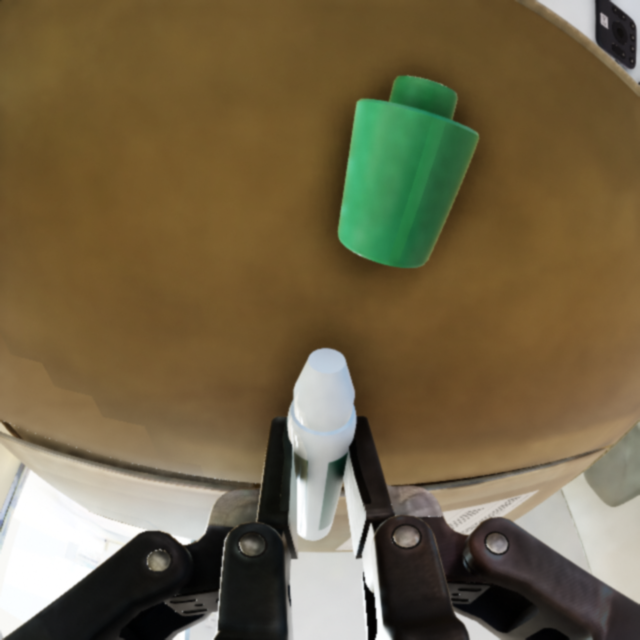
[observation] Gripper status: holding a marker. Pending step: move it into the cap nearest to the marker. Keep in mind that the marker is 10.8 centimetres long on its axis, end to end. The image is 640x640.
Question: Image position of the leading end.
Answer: [326, 360]
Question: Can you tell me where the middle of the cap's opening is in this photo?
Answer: [383, 245]
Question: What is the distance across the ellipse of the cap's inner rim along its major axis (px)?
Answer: 85 px
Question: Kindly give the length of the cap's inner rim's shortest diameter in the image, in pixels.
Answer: 29 px
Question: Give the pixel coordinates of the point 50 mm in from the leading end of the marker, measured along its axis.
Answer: [317, 471]
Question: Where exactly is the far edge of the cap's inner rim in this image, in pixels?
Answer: [385, 232]
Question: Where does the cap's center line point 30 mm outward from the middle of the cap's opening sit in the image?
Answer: [344, 368]
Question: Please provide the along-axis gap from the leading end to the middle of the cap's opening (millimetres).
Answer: 27.1 mm
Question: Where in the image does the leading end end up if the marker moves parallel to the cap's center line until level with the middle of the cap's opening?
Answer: [358, 243]
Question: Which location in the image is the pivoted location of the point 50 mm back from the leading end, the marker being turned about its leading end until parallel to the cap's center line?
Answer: [297, 465]
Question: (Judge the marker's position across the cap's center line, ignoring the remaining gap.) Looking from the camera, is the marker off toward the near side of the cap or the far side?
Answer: Near side
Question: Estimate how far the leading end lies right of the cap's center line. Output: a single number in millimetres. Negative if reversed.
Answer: -4.1
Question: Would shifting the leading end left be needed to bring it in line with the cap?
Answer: no
